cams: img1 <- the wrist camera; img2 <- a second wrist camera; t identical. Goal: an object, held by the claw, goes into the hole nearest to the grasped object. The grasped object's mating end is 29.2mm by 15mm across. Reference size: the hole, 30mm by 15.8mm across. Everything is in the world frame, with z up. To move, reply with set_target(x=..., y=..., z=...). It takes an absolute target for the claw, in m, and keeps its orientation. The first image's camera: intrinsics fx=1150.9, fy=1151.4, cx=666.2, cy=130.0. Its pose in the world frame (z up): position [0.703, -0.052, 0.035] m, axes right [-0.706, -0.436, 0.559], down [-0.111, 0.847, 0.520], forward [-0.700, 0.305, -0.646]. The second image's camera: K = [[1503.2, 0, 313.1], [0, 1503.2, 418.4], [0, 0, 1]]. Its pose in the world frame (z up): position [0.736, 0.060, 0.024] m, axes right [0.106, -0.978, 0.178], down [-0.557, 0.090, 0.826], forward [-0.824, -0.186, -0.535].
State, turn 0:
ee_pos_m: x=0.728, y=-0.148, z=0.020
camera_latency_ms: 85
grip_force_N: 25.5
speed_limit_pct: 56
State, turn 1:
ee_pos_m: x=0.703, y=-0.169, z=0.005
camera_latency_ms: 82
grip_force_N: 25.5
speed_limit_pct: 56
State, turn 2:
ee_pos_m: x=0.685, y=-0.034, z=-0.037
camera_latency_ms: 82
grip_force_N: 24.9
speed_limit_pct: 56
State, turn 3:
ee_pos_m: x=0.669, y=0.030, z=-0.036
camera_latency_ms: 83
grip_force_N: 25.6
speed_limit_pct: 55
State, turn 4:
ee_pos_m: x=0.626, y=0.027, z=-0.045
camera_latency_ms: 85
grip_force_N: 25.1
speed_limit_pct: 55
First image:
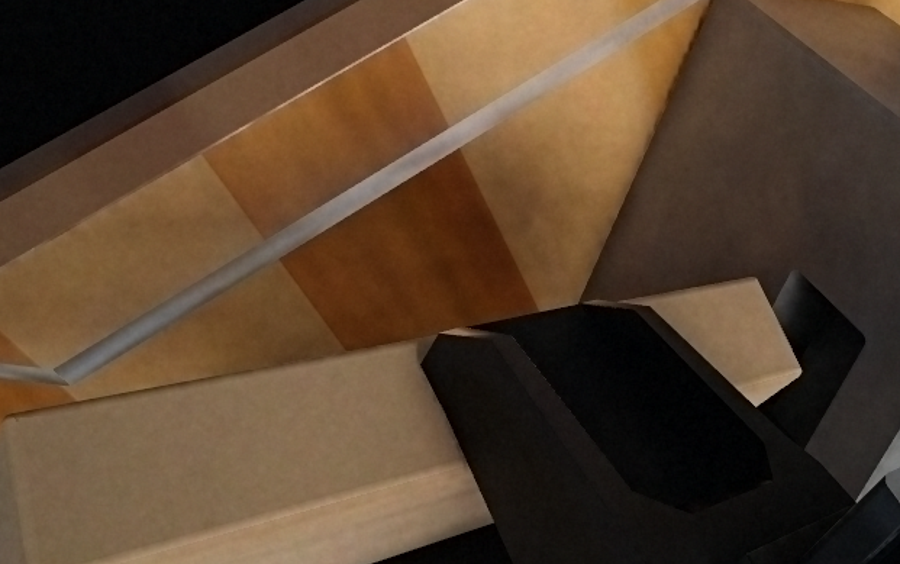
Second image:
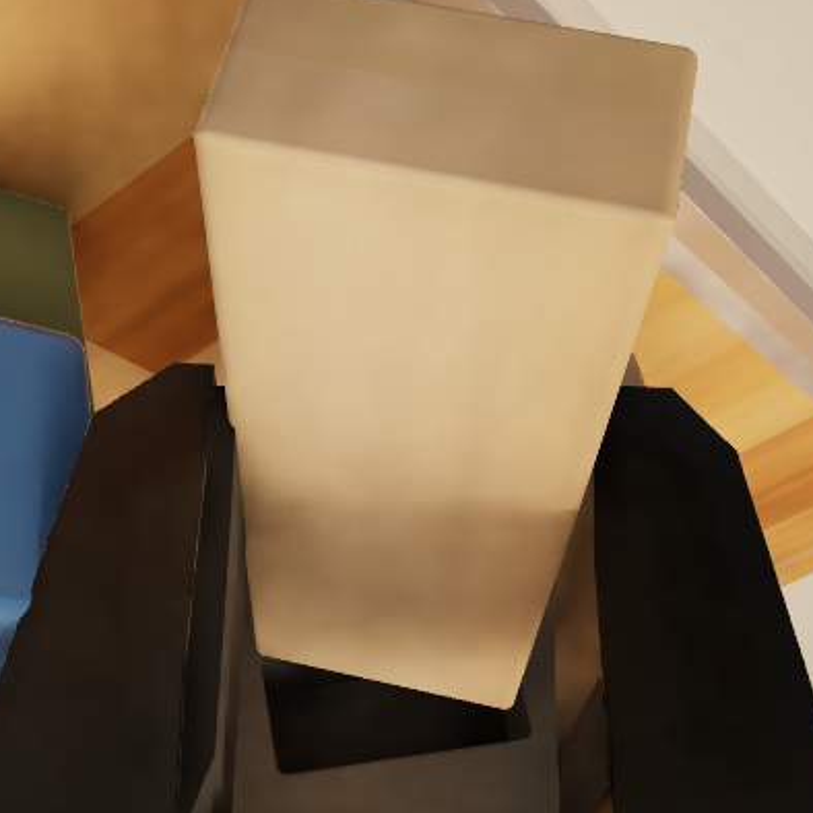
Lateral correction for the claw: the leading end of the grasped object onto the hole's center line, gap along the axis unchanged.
set_target(x=0.626, y=0.027, z=-0.041)
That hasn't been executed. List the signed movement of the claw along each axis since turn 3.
x=-0.043, y=-0.003, z=-0.009
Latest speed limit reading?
55%
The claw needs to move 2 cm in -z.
set_target(x=0.626, y=0.027, z=-0.065)
